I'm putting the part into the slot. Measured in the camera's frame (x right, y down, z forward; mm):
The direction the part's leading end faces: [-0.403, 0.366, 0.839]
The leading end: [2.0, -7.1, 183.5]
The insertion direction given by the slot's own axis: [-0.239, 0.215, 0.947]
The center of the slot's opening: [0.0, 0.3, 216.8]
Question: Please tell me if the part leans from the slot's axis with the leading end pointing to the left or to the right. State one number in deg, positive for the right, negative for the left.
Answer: -10

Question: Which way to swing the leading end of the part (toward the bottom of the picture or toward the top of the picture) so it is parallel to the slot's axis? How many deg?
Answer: 10° up

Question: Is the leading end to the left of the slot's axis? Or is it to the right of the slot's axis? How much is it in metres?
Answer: 0.0062 m left
